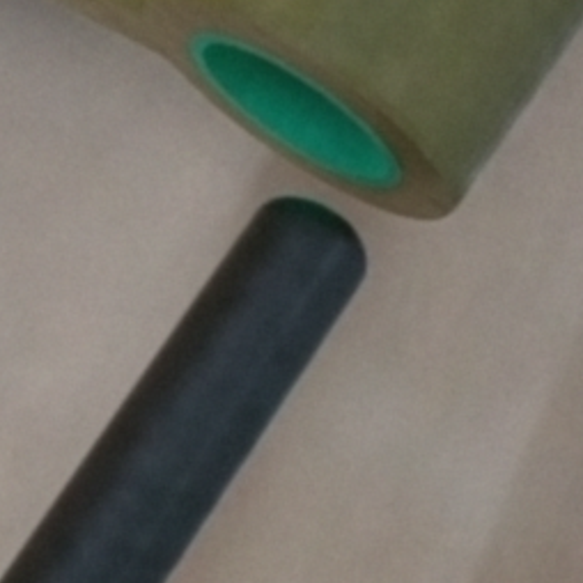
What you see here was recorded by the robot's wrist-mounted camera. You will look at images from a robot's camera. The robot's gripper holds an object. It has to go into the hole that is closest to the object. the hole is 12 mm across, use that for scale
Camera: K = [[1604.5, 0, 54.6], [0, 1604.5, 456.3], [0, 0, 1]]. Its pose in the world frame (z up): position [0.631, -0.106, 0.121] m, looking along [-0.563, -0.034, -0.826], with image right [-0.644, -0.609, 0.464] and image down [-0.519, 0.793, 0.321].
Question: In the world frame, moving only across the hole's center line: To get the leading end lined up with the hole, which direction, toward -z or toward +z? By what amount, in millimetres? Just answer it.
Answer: -z, 1.7 mm
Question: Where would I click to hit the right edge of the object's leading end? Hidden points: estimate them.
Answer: (381, 250)
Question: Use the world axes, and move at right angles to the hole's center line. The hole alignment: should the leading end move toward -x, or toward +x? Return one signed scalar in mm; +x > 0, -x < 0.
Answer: +4.7
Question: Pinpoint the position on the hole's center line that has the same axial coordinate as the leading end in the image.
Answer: (260, 161)
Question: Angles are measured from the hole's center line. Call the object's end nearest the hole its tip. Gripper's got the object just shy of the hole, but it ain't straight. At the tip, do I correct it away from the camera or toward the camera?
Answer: Toward
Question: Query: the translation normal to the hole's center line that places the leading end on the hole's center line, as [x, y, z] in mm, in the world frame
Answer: [4.7, 0.3, -1.7]
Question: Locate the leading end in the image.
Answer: (330, 215)
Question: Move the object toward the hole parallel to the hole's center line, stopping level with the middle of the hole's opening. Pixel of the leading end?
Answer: (363, 167)
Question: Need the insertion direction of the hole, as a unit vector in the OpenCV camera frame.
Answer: [0.57, -0.82, 0.00]
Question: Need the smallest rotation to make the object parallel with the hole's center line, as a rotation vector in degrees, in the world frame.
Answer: [-7, 0, 4]
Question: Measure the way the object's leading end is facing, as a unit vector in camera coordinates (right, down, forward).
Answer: [0.56, -0.82, 0.14]
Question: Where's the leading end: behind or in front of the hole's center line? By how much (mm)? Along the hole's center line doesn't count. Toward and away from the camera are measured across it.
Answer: behind, 1.3 mm
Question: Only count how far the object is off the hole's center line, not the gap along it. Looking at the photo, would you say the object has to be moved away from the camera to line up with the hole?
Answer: No
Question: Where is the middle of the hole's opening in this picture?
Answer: (294, 112)
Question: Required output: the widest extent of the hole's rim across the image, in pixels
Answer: 221 px
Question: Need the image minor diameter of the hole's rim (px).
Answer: 58 px
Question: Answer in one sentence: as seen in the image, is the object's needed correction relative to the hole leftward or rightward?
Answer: Its needed correction is leftward.
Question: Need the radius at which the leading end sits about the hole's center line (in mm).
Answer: 5.0 mm
